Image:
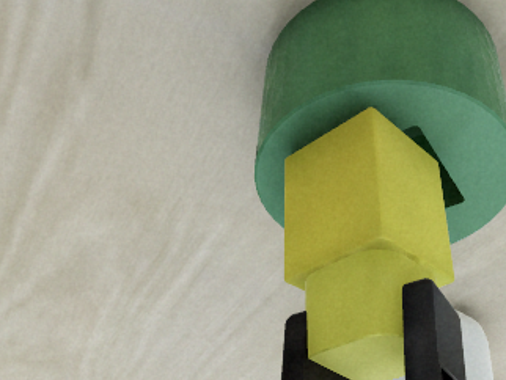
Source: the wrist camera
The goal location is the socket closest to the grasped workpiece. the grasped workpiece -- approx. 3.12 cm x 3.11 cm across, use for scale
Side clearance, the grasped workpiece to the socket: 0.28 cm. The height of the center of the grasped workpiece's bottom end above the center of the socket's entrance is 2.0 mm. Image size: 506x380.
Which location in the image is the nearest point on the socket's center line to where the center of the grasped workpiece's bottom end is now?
[386, 191]
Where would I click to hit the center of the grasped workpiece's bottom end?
[362, 160]
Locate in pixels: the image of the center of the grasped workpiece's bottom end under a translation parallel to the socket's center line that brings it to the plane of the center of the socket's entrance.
[362, 155]
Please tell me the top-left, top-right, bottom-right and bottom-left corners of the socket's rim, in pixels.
[300, 170], [417, 124], [466, 201], [361, 236]
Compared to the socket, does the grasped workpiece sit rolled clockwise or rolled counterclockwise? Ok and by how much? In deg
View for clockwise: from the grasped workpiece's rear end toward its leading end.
Counterclockwise, 11 degrees
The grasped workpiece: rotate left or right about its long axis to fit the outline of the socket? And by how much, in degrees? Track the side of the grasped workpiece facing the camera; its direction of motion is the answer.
Right, 11 degrees
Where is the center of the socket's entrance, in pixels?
[386, 186]
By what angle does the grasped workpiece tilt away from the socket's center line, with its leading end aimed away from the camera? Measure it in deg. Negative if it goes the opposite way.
-5
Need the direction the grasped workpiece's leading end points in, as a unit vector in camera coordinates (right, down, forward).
[-0.05, -0.88, 0.48]
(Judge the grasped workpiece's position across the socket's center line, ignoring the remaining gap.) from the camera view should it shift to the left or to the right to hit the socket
to the right
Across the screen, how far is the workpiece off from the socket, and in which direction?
6.6 mm to the left
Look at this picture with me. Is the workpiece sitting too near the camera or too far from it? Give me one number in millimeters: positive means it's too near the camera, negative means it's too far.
+13.6 mm
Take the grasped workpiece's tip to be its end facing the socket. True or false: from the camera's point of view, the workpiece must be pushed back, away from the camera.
True
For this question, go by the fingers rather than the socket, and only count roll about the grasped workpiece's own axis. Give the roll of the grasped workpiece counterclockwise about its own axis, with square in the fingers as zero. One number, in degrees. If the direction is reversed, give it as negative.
11
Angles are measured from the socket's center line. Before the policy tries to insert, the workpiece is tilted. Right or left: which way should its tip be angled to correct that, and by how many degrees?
Right, 2 degrees
